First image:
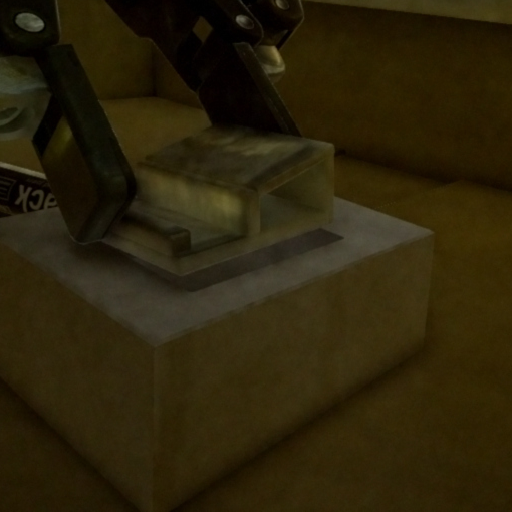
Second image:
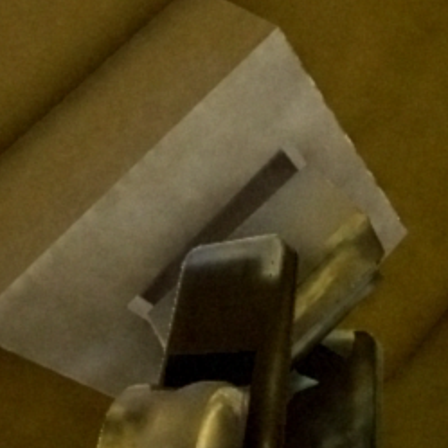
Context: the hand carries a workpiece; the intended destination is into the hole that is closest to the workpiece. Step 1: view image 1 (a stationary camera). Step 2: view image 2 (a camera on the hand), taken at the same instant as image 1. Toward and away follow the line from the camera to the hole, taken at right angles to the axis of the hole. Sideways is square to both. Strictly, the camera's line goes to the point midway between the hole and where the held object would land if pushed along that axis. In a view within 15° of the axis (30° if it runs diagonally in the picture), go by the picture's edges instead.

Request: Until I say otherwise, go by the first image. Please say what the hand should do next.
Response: Tilt the workpiece's tail end 3° to the right and 3° nearer to the camera, pivoting on its leading end. Shift the workpiece 0.21 cm to the right and 0.17 cm further from the camera. Then slide it straight in.
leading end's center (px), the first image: (205, 226)
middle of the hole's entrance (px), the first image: (214, 232)
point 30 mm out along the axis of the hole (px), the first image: (218, 108)
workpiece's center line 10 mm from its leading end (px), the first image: (204, 184)
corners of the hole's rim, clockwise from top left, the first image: (75, 227), (230, 191), (346, 238), (190, 293)
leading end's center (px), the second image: (273, 278)
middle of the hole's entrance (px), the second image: (261, 267)
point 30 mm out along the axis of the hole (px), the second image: (350, 357)
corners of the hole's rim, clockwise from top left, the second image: (289, 139), (363, 238), (238, 377), (125, 306)
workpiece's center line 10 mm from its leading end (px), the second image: (298, 308)
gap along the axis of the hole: 0.23 cm
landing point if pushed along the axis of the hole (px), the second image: (267, 272)
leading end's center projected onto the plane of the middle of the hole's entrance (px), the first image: (205, 235)
